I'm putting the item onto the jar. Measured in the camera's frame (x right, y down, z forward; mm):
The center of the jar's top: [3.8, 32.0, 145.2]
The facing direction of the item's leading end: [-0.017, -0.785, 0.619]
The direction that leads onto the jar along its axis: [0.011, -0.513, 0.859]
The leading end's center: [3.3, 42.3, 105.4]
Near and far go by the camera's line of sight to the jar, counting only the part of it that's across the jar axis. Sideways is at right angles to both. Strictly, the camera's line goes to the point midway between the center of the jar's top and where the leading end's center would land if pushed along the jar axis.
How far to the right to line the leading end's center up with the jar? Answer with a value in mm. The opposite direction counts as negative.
-0.2

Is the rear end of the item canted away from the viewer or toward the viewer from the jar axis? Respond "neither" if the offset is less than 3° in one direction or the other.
away

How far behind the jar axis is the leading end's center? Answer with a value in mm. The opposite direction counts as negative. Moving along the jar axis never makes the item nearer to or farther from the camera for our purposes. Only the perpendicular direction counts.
-11.6

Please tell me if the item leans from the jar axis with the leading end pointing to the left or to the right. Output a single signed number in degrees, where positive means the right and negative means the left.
-1
